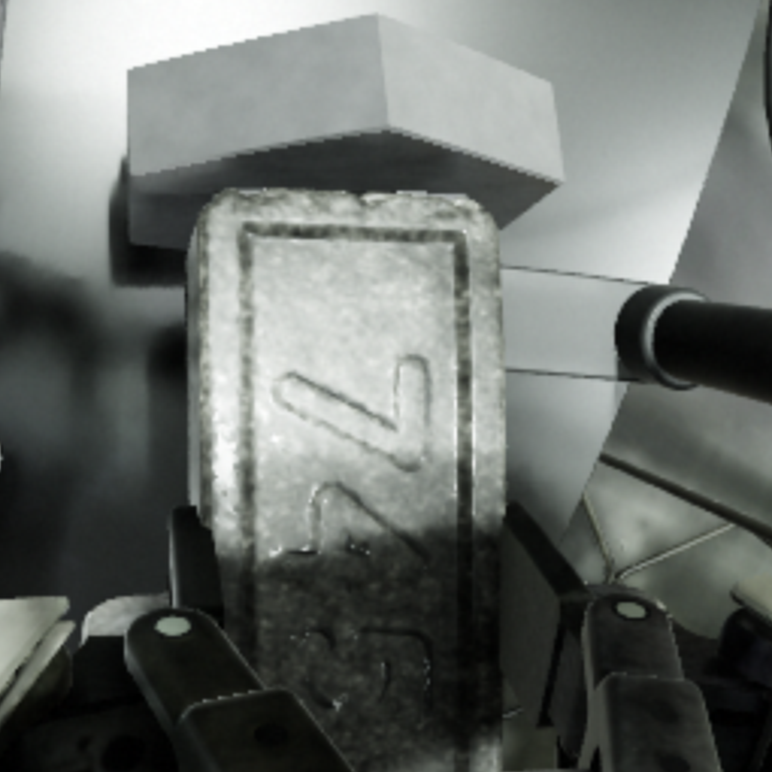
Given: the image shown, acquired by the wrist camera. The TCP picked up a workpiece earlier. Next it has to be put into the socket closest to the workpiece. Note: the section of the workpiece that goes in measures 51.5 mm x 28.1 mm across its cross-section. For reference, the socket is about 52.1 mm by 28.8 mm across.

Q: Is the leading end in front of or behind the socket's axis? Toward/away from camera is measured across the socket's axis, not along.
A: In front
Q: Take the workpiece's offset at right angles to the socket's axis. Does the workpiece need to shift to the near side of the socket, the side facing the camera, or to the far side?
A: far
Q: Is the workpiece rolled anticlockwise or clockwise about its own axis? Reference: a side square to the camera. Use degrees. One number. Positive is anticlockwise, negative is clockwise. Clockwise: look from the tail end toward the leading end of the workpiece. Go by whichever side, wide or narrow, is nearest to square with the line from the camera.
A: -11.7
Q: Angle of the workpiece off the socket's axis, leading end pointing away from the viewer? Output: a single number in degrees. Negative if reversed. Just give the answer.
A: -0.5
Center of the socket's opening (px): (332, 212)
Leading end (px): (333, 206)
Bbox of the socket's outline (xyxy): [201, 190, 474, 233]
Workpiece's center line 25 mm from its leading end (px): (340, 347)
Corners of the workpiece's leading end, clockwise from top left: (212, 180), (477, 188), (432, 230), (201, 225)
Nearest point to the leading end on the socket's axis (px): (335, 250)
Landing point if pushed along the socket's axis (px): (330, 161)
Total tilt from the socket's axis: 0.9°
